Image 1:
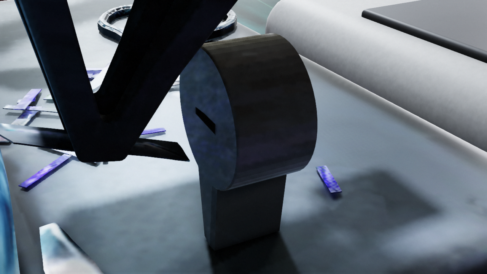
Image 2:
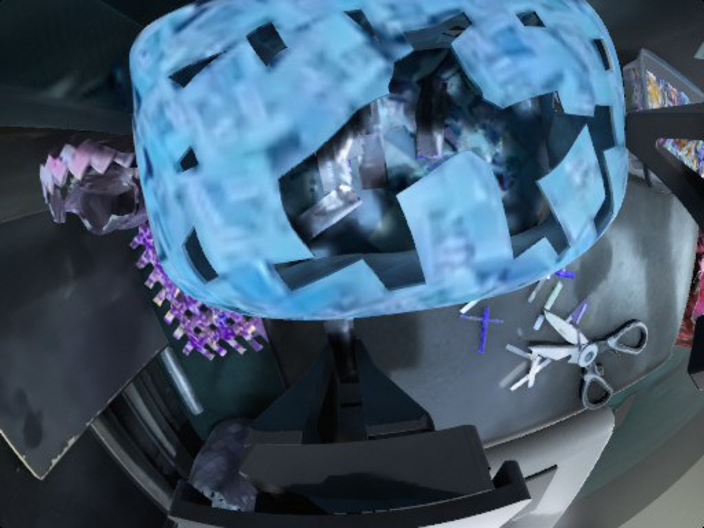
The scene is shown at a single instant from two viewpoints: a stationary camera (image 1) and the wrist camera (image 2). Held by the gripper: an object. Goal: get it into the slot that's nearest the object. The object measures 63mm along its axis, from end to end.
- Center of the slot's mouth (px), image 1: (205, 119)
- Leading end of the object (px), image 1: (183, 151)
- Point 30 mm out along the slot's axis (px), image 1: (119, 136)
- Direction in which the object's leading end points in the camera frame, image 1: [0.85, 0.11, 0.52]
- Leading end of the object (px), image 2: (351, 383)
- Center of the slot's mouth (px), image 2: (354, 404)
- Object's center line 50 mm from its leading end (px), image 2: (341, 329)
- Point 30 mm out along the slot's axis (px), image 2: (348, 364)
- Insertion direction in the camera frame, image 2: [0.12, 0.95, 0.28]
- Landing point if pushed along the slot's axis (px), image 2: (353, 393)
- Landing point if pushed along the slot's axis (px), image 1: (206, 146)
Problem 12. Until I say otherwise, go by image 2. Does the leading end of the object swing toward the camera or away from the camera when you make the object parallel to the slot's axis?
Toward
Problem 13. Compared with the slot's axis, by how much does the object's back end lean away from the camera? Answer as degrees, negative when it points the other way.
-20
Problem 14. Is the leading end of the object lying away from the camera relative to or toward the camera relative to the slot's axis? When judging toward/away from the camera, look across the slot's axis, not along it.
Away
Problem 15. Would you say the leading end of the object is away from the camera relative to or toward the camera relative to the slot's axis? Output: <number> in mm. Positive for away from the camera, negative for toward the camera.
10.3
